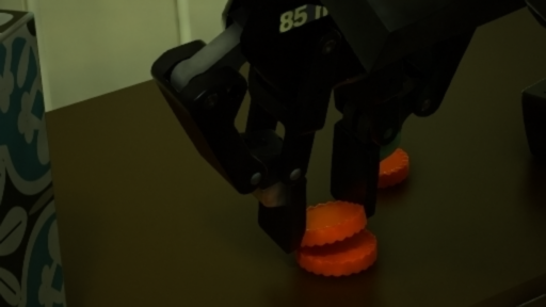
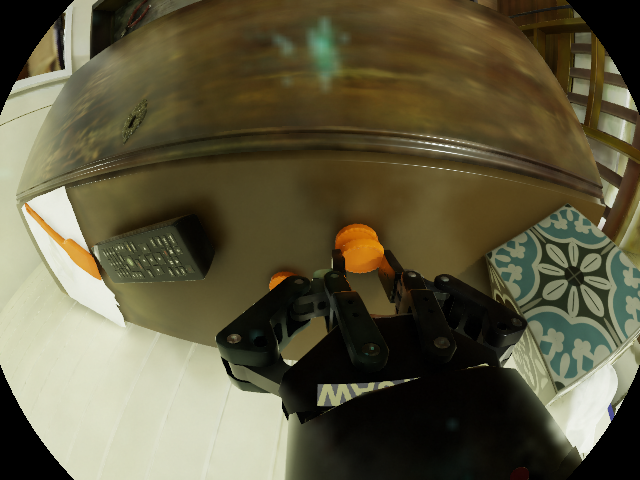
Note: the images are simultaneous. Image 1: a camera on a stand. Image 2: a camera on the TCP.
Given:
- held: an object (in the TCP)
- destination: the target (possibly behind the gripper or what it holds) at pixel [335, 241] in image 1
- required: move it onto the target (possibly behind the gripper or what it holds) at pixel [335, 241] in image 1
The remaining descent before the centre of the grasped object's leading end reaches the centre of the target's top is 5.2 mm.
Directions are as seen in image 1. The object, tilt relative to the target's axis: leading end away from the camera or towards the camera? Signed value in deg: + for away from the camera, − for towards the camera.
-9
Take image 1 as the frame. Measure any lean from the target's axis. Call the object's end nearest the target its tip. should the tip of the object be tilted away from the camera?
yes
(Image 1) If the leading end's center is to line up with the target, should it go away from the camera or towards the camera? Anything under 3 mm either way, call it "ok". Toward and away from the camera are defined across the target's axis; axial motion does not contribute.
ok
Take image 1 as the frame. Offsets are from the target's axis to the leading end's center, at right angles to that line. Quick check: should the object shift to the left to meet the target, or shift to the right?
It should shift to the right.
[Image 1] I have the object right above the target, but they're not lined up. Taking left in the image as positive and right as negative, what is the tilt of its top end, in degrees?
11°
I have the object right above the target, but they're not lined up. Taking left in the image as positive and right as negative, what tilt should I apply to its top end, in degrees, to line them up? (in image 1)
-11°
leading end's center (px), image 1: [327, 231]
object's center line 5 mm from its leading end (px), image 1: [324, 219]
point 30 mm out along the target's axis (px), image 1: [333, 173]
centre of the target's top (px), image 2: [357, 247]
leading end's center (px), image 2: [361, 253]
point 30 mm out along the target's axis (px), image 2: [358, 275]
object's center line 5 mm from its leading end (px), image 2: [362, 258]
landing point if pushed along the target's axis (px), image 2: [361, 248]
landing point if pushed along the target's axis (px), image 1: [327, 243]
